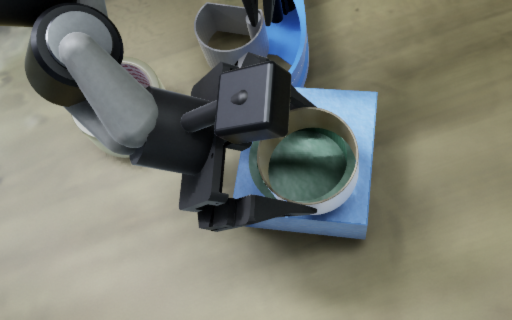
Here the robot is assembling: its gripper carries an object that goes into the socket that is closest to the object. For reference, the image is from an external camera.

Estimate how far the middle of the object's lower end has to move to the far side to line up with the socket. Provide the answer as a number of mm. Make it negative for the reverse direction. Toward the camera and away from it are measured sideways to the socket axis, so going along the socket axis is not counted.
14.9
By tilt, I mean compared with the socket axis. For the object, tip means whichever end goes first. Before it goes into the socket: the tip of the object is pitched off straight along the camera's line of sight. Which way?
Away from the lens
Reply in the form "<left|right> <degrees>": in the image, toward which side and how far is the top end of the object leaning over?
left 3
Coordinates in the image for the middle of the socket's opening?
(301, 157)
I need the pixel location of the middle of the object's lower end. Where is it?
(311, 169)
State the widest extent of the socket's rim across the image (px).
91 px
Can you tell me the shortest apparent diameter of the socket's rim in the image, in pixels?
83 px
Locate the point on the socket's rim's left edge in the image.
(256, 165)
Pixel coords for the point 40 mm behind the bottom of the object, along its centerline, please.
(307, 157)
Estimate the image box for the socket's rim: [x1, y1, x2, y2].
[256, 117, 347, 201]
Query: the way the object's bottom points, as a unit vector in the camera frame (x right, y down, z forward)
[0.18, 0.26, 0.95]
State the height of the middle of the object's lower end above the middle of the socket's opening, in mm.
5.9 mm
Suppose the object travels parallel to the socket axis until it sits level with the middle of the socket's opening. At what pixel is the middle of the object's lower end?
(312, 171)
